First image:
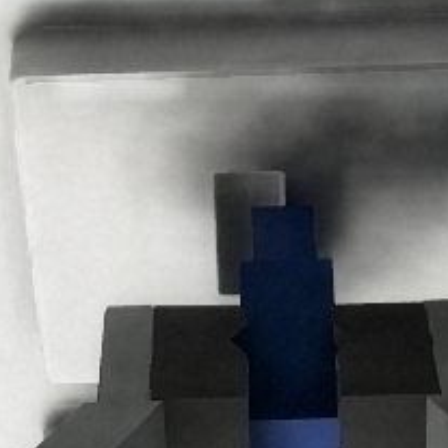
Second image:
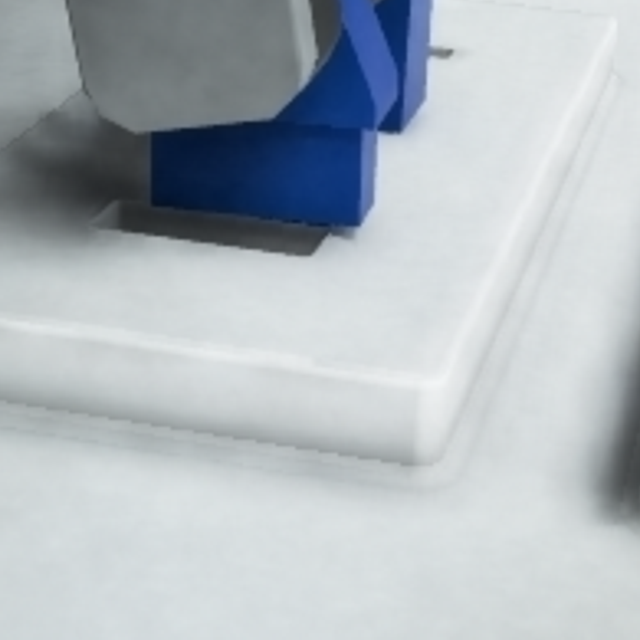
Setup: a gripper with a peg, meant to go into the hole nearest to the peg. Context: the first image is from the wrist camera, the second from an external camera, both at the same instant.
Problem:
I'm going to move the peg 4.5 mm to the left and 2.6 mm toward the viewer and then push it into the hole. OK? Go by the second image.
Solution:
Yes. It's already straight, so go ahead.
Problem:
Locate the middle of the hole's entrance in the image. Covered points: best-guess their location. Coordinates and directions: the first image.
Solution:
[250, 235]
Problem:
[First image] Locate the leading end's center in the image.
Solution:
[284, 265]
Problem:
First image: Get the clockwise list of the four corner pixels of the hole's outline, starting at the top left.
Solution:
[213, 173], [283, 171], [285, 293], [219, 295]
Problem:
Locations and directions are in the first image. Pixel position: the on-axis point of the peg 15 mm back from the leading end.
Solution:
[290, 371]
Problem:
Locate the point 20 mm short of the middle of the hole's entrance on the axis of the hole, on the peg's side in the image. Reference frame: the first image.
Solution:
[258, 381]
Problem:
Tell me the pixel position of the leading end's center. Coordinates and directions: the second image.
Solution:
[263, 203]
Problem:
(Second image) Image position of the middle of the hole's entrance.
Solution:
[210, 226]
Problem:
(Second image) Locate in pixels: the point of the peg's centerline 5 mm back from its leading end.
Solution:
[264, 149]
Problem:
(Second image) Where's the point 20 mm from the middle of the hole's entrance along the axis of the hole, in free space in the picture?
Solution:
[220, 0]
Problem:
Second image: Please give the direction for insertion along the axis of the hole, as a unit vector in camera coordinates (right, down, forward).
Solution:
[-0.07, 0.95, 0.29]
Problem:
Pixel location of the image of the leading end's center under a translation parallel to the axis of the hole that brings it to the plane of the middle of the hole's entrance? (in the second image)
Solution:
[263, 217]
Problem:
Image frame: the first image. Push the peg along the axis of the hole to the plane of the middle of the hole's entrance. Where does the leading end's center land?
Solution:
[284, 256]
